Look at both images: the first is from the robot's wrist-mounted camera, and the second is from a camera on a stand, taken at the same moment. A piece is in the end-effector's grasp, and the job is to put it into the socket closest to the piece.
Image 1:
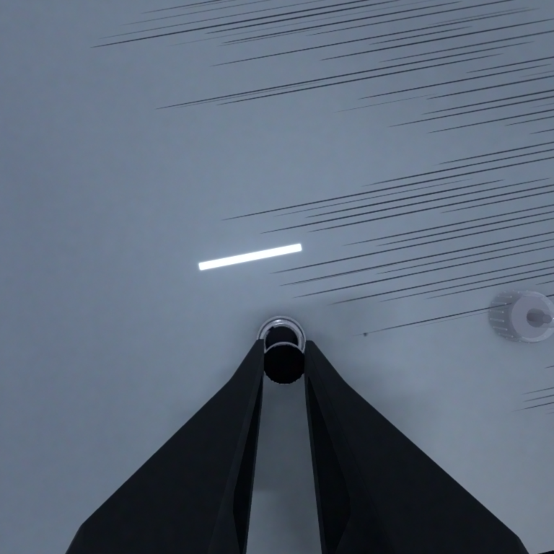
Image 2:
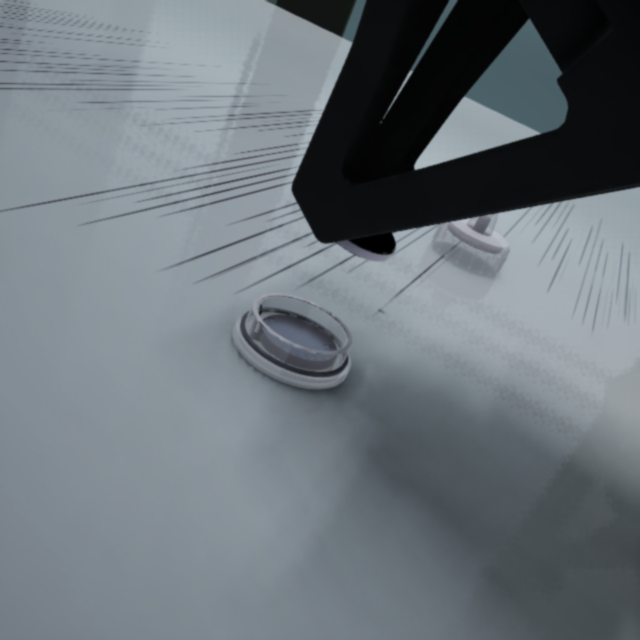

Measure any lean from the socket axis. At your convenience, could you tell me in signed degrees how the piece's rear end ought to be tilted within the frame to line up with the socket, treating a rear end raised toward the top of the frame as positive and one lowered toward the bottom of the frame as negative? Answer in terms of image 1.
+11.1°
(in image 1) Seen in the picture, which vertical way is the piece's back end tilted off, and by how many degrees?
Down, 11.1°
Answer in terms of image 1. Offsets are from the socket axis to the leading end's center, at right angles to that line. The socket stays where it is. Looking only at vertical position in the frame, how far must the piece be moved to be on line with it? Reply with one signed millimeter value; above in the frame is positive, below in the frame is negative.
+1.9 mm
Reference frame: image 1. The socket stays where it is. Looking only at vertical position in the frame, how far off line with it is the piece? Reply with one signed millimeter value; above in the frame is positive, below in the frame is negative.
-1.9 mm
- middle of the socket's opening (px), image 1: (281, 343)
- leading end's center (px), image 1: (284, 361)
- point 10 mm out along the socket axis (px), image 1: (282, 348)
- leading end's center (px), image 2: (351, 234)
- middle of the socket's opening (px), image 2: (303, 322)
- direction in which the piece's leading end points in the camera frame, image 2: [-0.50, 0.70, 0.51]
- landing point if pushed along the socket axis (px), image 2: (310, 326)
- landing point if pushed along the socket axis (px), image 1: (282, 346)
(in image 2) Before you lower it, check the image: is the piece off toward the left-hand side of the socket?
No
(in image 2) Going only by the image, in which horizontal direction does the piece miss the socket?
Rightward
